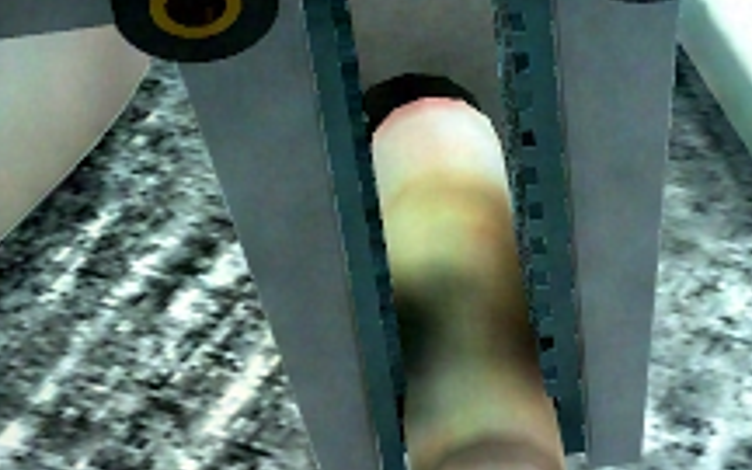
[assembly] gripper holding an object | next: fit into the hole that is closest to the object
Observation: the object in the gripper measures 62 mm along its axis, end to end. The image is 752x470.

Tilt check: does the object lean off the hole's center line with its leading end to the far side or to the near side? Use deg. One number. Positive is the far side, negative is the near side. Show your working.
If it were straight, the object would be seen about 37° from end-on
It's seen about 31° from end-on
Its back end leans 37 - 31 = 6° to the near side, so its leading end points to the far side
=> 6
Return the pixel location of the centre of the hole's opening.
(414, 131)
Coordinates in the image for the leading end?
(433, 147)
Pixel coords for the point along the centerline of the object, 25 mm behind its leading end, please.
(457, 287)
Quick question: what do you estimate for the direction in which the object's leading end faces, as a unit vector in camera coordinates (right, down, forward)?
[-0.18, -0.56, 0.81]
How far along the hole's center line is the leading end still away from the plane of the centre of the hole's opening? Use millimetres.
4.0 mm
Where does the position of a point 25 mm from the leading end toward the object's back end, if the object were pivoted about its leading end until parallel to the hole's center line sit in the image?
(459, 313)
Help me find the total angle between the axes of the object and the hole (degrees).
7°
